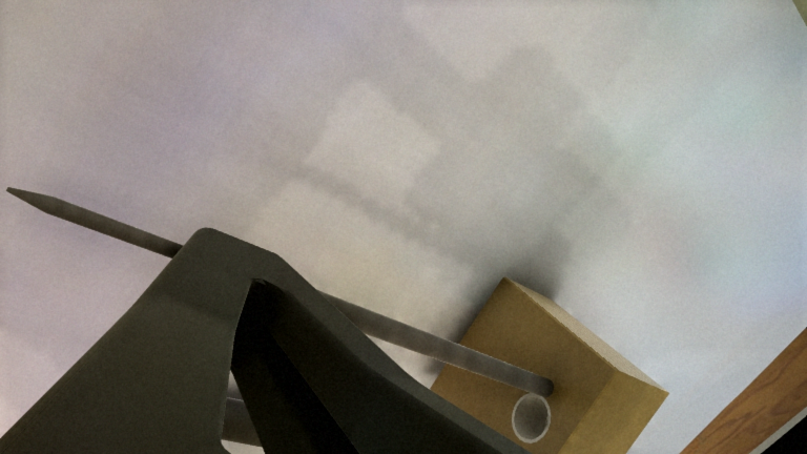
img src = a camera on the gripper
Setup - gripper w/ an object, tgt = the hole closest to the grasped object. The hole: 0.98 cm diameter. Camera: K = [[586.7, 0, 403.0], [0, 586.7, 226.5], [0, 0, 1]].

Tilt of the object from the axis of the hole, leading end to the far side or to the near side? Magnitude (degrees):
1° to the far side
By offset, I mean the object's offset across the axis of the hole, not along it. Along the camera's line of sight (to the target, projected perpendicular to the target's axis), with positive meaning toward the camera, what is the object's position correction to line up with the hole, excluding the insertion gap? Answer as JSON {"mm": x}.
{"mm": -2.4}
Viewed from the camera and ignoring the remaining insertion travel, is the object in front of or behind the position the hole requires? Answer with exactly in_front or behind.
in_front
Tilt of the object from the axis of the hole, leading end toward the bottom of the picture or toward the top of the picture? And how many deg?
0°
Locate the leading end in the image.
x=546, y=388
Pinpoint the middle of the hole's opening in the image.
x=530, y=417
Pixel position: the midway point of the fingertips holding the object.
x=227, y=260
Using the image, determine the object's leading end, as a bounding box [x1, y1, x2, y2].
[538, 378, 553, 397]
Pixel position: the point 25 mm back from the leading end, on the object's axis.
x=473, y=361
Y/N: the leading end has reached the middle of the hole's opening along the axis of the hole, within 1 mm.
Yes
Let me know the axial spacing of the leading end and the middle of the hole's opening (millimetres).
0.5
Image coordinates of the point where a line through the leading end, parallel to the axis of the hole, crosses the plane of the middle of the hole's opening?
x=547, y=388
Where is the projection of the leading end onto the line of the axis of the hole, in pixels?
x=529, y=417
